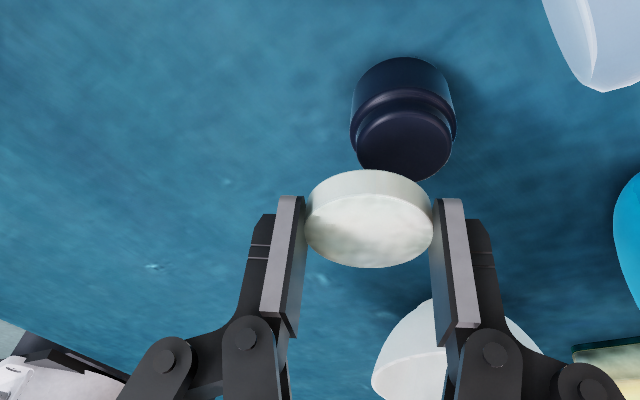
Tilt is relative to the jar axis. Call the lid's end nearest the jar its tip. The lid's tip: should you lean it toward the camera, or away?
away
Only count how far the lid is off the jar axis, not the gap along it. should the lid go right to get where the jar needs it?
yes
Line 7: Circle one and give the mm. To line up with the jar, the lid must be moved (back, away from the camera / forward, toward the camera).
Forward, toward the camera, 1.0 mm
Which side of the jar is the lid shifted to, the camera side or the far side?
The far side, 1.0 mm.
